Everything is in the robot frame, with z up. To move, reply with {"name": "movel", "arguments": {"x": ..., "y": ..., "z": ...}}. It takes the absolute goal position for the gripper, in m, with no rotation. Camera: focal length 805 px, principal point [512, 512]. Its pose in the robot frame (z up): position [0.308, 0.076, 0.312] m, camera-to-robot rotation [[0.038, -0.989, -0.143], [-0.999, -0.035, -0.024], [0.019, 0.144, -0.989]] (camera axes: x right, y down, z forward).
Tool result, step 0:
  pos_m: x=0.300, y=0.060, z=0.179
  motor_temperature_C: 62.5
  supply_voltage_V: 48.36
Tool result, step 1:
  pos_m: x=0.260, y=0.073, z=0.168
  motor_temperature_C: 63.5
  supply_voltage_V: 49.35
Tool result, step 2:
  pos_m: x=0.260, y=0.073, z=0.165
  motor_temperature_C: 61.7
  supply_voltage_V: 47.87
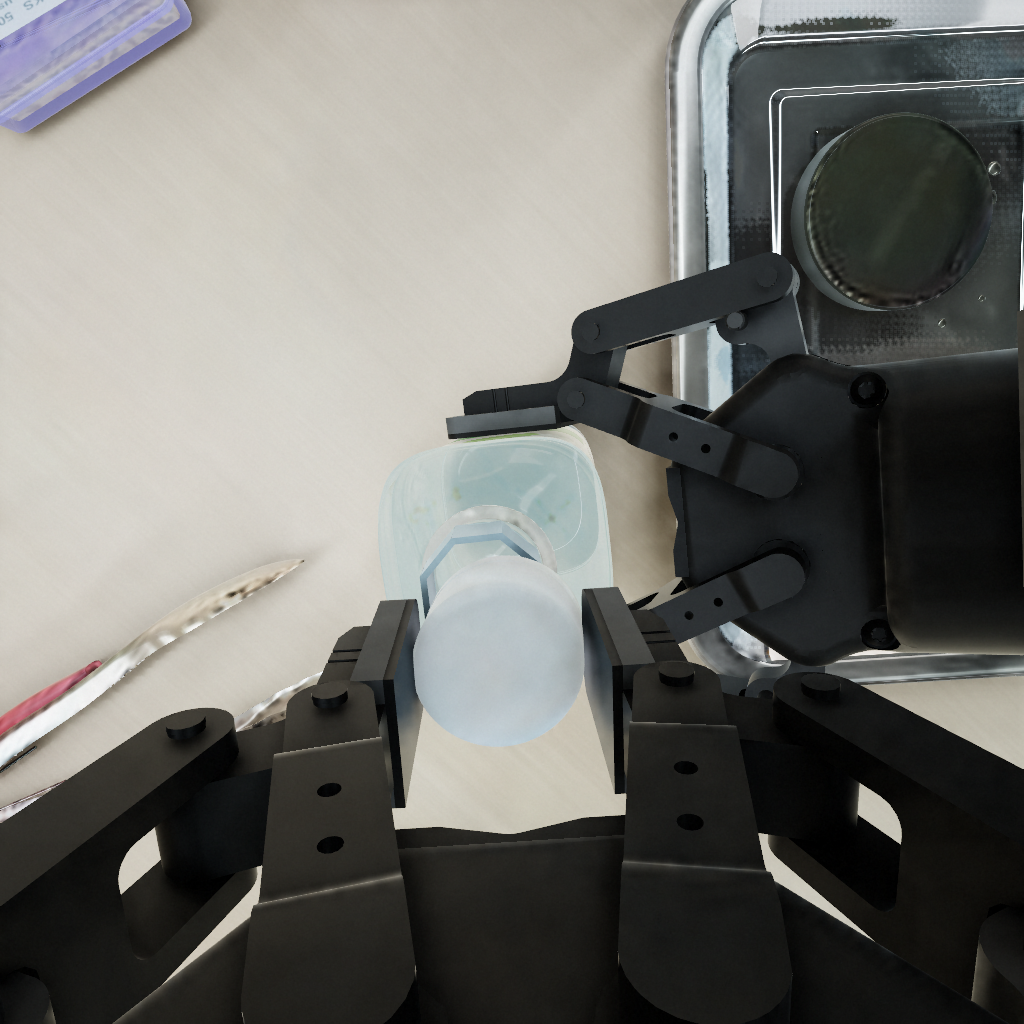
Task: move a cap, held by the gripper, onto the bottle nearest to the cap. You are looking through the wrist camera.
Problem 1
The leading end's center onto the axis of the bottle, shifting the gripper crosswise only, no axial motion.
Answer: {"name": "movel", "arguments": {"x": 0.266, "y": 0.078, "z": 0.165}}

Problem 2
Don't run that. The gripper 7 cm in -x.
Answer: {"name": "movel", "arguments": {"x": 0.190, "y": 0.073, "z": 0.165}}
